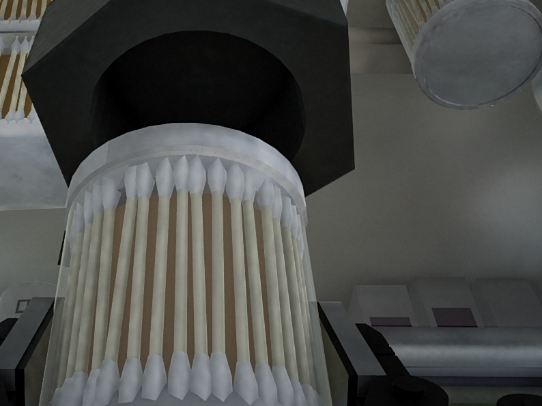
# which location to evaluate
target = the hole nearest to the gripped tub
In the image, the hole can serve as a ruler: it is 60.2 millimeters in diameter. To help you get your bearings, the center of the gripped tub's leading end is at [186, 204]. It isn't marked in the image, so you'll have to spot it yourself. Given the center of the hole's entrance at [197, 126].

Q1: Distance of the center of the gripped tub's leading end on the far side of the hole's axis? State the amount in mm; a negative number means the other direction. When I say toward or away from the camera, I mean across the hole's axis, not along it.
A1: 6
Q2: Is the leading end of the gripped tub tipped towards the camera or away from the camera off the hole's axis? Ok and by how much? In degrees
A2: towards, 6 deg
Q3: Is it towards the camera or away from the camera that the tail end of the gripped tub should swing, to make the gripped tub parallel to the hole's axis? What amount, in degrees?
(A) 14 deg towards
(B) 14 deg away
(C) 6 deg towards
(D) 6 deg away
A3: C
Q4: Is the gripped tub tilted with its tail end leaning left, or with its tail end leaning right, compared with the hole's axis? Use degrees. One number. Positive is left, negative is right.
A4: -1
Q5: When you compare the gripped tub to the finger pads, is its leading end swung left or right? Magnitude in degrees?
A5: left, 1 deg
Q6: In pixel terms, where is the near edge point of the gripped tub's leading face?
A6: [186, 119]
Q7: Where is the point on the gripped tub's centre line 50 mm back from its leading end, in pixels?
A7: [186, 396]
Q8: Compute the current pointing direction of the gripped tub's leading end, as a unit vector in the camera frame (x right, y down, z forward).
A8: [-0.01, -0.72, 0.70]
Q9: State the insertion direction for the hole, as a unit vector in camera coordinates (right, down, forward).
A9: [0.00, -0.64, 0.77]
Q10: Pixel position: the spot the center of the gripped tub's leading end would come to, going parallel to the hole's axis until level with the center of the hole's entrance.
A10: [187, 143]
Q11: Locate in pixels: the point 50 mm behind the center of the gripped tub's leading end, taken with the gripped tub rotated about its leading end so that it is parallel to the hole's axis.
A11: [182, 382]
